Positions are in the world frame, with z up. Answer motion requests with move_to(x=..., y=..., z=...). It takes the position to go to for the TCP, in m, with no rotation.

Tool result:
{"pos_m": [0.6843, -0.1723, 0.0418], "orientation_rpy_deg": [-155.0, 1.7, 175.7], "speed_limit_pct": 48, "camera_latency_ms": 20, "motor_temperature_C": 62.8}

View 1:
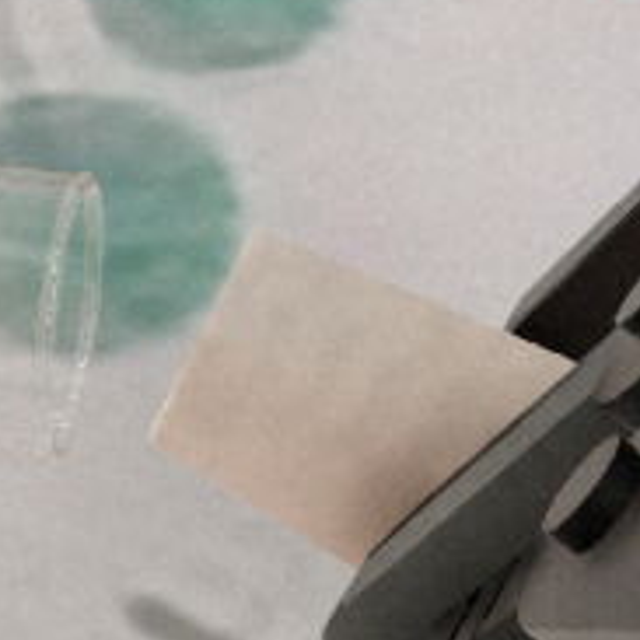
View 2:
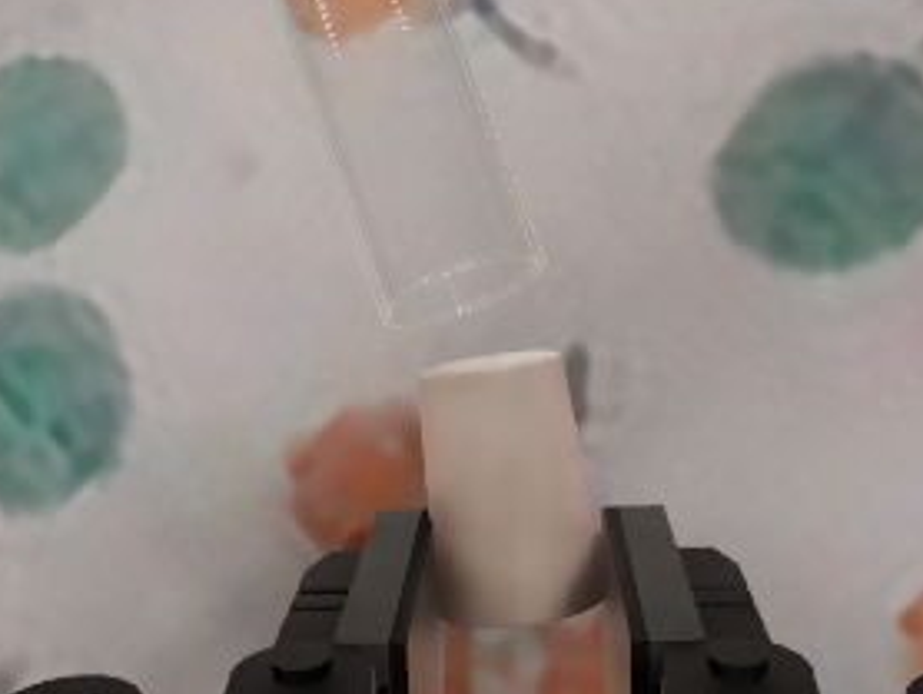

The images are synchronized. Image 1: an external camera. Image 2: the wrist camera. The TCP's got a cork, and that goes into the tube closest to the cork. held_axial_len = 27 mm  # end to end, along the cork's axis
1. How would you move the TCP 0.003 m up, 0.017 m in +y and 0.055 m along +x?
move_to(x=0.7393, y=-0.1553, z=0.0448)
